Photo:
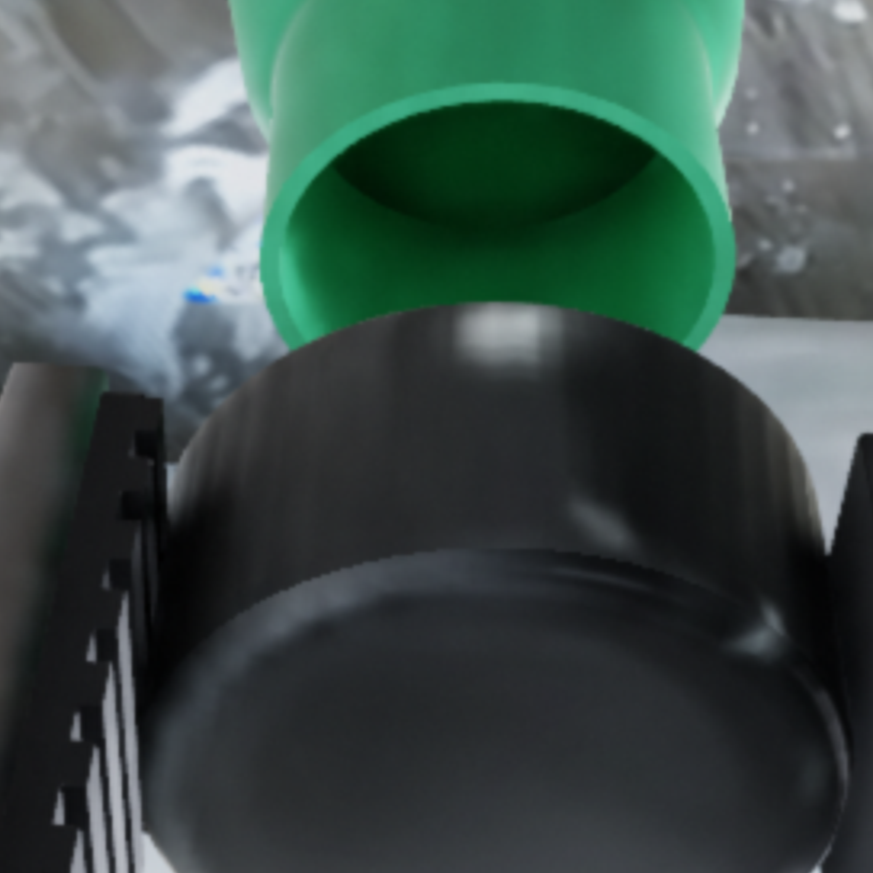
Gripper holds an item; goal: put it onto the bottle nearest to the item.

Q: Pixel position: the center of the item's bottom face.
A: (491, 548)
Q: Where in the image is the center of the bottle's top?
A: (497, 272)
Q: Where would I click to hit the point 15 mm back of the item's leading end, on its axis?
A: (493, 771)
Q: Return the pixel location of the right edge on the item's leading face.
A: (818, 540)
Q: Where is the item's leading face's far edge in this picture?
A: (498, 753)
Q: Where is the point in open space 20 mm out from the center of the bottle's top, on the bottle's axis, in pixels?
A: (506, 532)
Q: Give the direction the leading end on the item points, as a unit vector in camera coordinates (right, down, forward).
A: [0.00, -0.65, 0.76]
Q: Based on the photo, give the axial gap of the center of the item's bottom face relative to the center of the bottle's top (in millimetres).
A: 17.2 mm
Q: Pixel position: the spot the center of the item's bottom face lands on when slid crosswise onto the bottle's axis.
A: (505, 491)
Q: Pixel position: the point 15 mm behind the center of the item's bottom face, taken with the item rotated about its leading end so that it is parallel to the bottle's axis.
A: (497, 782)
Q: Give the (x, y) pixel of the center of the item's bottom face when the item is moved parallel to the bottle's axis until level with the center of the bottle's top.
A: (484, 329)
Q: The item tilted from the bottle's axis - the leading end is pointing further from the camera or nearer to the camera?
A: further
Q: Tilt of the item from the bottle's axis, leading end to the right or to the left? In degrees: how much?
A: right, 1°
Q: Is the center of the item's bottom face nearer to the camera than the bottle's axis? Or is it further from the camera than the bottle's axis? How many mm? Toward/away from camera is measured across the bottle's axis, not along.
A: further, 4.6 mm
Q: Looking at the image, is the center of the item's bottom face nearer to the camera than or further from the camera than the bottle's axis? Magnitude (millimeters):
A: further, 4.6 mm
